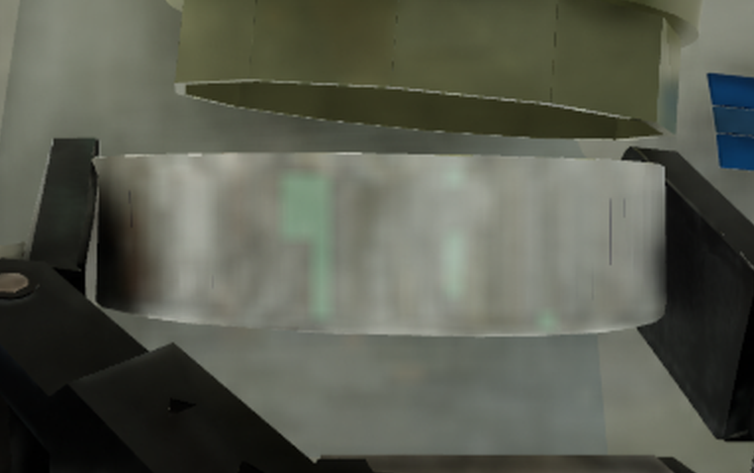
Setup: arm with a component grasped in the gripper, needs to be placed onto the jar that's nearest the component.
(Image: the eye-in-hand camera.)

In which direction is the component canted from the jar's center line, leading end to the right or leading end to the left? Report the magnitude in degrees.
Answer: left, 5 deg

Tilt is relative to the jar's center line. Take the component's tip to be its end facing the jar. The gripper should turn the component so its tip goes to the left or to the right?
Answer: So the tip goes to the right.

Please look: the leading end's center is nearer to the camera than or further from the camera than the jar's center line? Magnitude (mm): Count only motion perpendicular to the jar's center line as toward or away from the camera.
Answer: Unclear from this view: somewhere between 18.0 mm nearer and 1.0 mm nearer. I'd look again from closer, or from another side.

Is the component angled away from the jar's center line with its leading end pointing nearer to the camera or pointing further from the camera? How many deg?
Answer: 0 deg

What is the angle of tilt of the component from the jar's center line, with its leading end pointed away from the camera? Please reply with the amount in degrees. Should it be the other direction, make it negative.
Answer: 0

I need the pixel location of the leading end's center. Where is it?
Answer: [365, 163]

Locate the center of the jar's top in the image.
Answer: [411, 115]

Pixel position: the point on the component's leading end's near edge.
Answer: [360, 150]

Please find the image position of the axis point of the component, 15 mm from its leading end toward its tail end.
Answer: [366, 274]

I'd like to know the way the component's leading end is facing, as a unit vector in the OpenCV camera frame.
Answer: [0.02, -0.99, 0.12]

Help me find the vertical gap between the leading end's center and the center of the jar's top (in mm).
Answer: 7.3 mm

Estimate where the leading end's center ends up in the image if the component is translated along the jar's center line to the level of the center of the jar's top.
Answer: [370, 109]
